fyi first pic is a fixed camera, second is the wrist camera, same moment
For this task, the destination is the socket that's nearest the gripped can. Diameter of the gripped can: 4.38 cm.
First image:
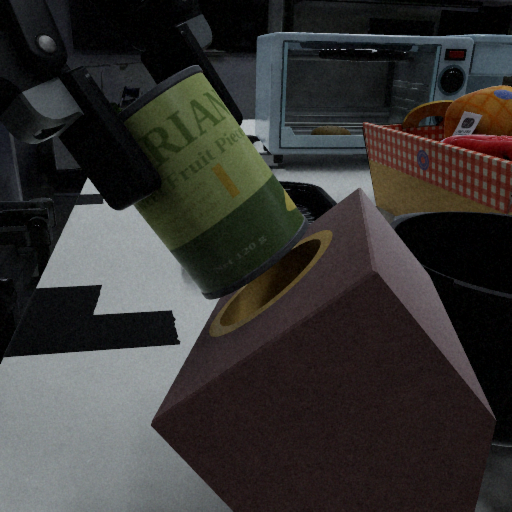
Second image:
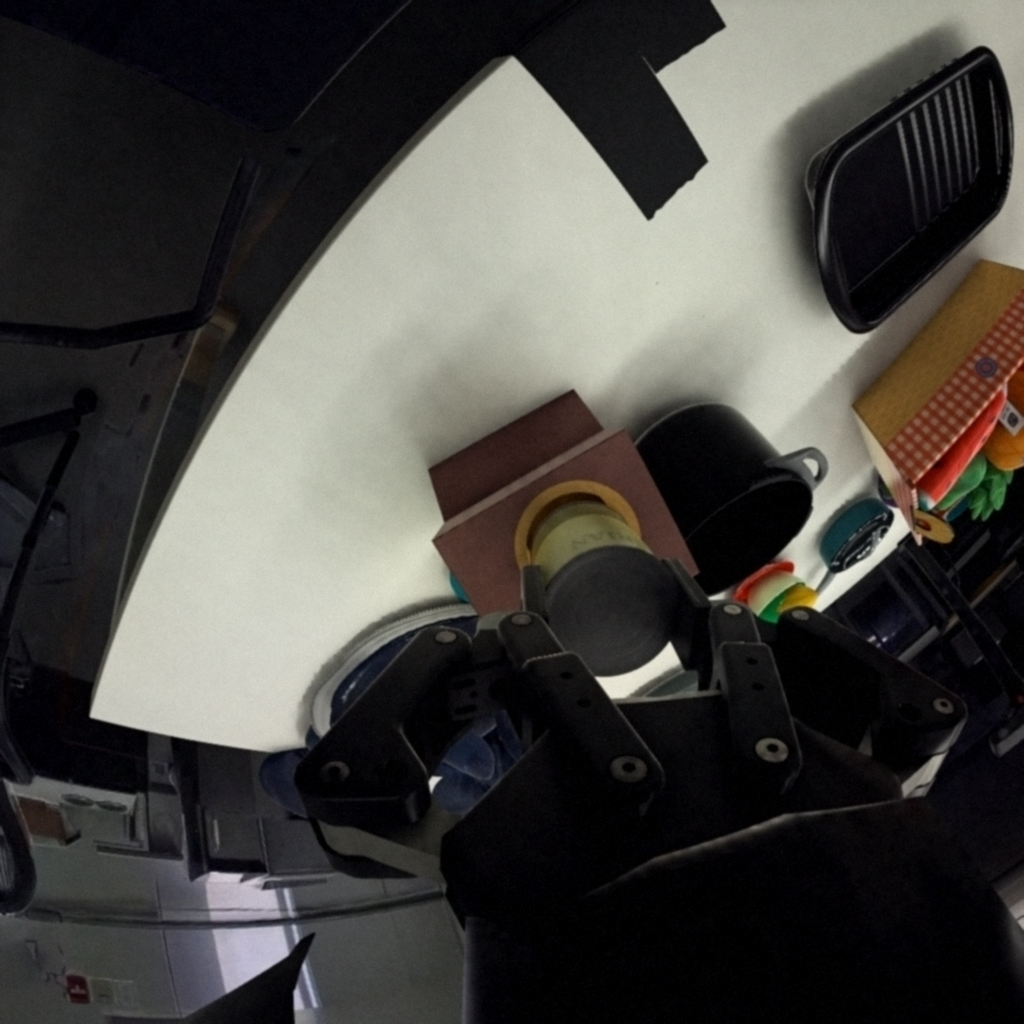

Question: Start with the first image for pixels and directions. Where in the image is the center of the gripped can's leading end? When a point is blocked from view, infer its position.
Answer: [255, 258]
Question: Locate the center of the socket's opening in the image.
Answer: [269, 281]
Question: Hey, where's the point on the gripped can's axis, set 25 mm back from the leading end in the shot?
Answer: [212, 199]
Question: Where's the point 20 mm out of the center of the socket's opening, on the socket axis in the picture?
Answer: [232, 237]
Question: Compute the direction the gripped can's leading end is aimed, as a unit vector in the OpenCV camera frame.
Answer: [0.58, 0.78, 0.22]
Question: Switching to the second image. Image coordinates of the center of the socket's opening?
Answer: [578, 544]
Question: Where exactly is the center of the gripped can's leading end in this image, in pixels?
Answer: [583, 553]
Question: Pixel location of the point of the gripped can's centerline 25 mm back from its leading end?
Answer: [593, 574]
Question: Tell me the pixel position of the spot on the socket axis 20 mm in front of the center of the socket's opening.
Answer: [585, 554]
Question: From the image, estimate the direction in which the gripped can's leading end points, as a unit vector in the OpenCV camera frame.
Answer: [-0.01, -0.23, 0.97]
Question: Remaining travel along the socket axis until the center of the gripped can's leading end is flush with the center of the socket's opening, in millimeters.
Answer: 9.3 mm
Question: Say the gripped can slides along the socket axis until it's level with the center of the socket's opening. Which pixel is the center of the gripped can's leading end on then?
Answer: [580, 548]
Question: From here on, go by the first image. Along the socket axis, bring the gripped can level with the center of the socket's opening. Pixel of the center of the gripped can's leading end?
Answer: [273, 278]
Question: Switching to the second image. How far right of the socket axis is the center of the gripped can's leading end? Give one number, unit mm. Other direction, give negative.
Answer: 0.6
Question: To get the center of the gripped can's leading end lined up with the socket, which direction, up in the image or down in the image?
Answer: up
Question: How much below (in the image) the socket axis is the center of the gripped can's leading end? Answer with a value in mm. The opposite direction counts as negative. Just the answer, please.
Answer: 1.7
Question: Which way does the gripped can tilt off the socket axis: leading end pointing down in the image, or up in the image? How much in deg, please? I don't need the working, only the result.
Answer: 5 degrees up
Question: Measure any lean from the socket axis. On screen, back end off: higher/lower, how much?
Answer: Lower, 5°
